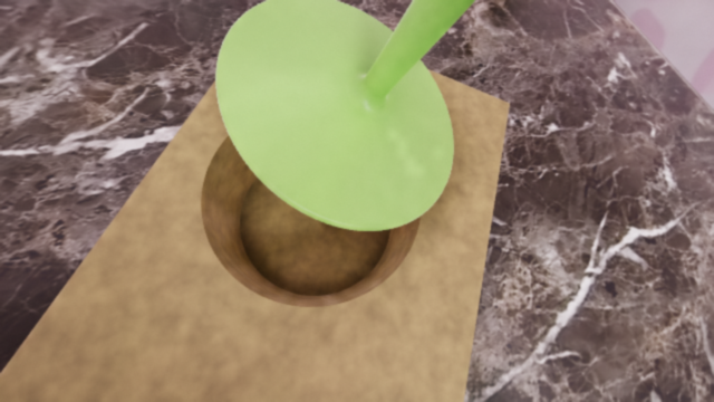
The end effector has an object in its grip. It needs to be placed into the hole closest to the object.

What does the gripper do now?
Tilt the object's top 17.0° left, pivoting on its bottom. Shift the object 8.6 mm left and 21.2 mm toward the camera. Then slide it straight in.
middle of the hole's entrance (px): (319, 190)
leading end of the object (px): (359, 108)
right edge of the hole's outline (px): (421, 206)
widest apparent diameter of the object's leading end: 264 px
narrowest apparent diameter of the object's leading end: 195 px
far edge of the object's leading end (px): (370, 22)
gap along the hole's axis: 20.1 mm
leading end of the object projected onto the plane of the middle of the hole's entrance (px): (350, 142)
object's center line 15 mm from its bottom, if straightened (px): (369, 67)
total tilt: 17.0°
